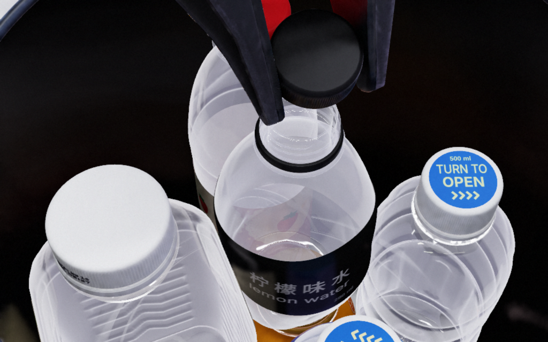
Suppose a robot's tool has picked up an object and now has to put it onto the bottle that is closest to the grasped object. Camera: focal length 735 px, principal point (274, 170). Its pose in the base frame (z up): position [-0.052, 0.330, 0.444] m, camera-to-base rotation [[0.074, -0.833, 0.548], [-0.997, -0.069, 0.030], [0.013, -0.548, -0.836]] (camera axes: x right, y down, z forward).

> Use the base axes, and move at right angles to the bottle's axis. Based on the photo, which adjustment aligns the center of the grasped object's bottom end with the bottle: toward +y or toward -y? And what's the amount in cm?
0.3 cm +y
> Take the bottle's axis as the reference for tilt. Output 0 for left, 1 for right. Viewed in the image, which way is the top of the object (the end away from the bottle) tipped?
1
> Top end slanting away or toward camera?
toward
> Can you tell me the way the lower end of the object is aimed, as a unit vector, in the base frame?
[0.33, 0.08, -0.94]
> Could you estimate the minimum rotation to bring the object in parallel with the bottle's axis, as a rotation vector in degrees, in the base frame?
[-4, 19, 0]
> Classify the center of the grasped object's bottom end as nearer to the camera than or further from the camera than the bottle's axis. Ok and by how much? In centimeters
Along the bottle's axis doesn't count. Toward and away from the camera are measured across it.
0.9 cm further
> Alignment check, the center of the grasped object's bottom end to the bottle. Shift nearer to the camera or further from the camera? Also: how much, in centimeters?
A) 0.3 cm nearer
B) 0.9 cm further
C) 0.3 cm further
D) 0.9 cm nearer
D
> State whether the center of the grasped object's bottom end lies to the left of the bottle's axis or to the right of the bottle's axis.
right
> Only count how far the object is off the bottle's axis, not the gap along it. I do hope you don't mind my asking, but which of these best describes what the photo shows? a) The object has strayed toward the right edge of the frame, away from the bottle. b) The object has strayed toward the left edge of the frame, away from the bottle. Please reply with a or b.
a
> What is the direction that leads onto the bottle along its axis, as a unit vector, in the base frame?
[0.00, 0.00, -1.00]
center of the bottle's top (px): (300, 111)
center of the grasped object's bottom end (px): (312, 65)
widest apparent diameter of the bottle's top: 74 px
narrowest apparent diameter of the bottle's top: 59 px
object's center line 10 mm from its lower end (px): (316, 52)
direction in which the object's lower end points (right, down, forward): [-0.06, 0.24, 0.97]
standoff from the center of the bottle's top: 1.3 cm
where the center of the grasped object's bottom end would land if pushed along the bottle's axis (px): (310, 91)
